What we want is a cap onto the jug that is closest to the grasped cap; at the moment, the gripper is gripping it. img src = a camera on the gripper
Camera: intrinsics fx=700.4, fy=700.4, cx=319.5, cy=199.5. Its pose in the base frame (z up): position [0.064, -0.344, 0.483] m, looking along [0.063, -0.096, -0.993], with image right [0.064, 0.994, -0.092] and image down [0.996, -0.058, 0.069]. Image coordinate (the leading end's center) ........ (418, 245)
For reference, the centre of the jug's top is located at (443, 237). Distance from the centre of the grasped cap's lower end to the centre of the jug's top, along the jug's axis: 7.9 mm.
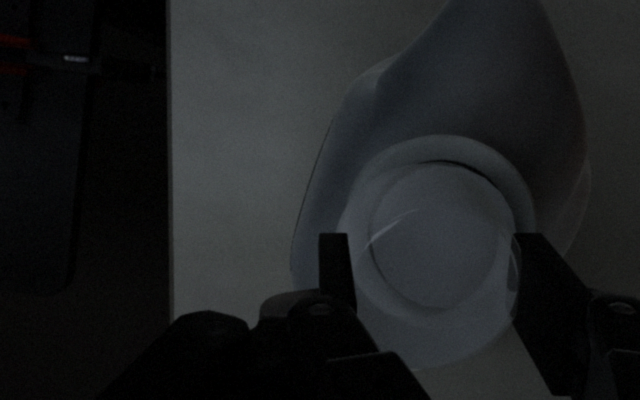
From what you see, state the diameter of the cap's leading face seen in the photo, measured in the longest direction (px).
170

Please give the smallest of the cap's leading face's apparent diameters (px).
153

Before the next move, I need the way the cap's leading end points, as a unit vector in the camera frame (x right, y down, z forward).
[-0.02, -0.34, 0.94]

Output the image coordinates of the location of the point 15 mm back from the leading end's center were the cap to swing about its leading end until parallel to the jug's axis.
(420, 253)

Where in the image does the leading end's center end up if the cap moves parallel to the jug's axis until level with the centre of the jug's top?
(416, 241)

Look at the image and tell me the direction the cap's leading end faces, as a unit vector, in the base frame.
[-0.28, -0.09, -0.95]

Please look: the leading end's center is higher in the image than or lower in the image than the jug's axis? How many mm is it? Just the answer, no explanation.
1.2 mm lower

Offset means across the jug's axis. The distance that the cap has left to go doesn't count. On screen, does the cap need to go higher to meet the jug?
Yes

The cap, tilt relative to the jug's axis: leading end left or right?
Left

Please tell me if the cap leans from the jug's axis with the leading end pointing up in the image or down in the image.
Up

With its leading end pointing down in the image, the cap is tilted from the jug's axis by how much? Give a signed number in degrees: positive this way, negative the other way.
-16.2

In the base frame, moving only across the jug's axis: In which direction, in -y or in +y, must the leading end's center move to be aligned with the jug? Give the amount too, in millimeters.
7.5 mm +y

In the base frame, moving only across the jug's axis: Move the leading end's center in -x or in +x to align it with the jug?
-x

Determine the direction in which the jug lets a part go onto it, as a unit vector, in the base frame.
[0.00, 0.00, -1.00]
